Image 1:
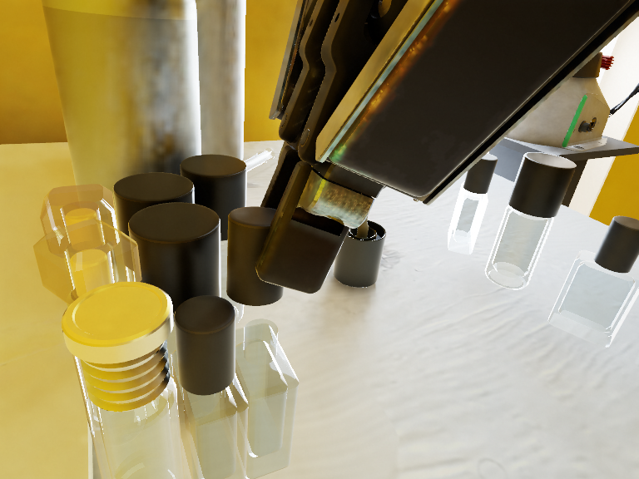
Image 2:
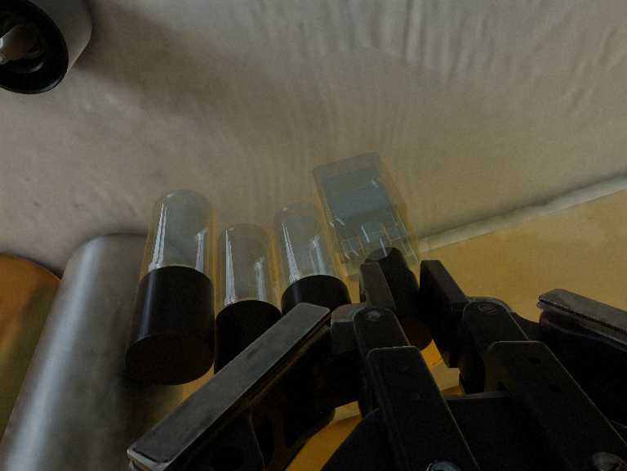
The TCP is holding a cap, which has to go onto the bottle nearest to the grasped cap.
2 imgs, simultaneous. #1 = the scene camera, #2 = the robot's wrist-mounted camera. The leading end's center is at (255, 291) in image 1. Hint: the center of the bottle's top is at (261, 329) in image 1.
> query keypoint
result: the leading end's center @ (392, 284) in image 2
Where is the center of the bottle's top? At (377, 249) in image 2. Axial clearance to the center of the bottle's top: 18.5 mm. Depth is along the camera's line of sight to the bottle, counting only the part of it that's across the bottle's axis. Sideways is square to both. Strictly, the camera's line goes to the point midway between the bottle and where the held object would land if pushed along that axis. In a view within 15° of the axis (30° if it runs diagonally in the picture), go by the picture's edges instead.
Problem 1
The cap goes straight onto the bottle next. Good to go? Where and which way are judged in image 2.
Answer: No. Tilt the cap's back end 5° right and 4° farther from the camera, pivoting on its leading end. Shift the cap 3.0 mm closer to the camera. Then slide it straight on.
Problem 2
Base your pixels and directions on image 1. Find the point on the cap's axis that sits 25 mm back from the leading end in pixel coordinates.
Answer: (258, 222)
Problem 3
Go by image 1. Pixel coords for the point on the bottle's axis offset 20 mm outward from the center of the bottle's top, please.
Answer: (263, 285)
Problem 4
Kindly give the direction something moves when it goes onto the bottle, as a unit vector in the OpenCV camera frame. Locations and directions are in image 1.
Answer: [-0.10, 0.87, 0.48]
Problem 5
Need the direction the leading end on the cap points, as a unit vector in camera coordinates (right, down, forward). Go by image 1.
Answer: [-0.10, 0.92, 0.38]
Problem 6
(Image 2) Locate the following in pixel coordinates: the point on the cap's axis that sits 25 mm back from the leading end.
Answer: (405, 333)
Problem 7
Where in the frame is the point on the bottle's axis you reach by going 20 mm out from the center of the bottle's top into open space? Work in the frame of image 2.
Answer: (391, 282)
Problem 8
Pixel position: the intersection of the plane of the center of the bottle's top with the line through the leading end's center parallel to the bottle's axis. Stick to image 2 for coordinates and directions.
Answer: (380, 253)
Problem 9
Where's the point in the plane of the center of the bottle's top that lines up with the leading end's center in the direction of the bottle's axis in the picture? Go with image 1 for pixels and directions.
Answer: (253, 332)
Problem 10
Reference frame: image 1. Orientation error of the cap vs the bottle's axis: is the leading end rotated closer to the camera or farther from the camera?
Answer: Closer
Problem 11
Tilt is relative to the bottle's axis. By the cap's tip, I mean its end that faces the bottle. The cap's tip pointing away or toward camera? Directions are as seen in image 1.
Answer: toward
